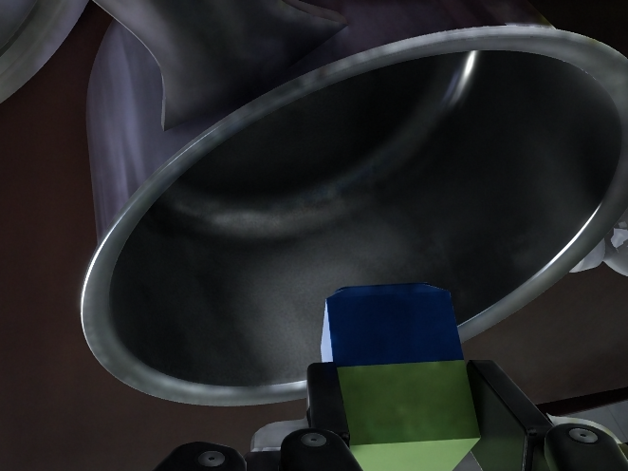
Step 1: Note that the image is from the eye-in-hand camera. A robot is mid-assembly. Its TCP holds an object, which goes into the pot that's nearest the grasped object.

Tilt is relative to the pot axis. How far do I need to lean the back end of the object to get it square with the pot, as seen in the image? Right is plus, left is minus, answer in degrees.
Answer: 13°
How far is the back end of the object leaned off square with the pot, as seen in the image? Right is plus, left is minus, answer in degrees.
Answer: -13°
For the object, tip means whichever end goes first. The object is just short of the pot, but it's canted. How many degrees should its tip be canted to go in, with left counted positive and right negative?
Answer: +13°
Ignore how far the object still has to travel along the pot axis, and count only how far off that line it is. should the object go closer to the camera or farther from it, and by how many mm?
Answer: closer to the camera, 11.1 mm
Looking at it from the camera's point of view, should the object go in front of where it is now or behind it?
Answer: front
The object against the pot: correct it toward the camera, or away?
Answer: toward the camera
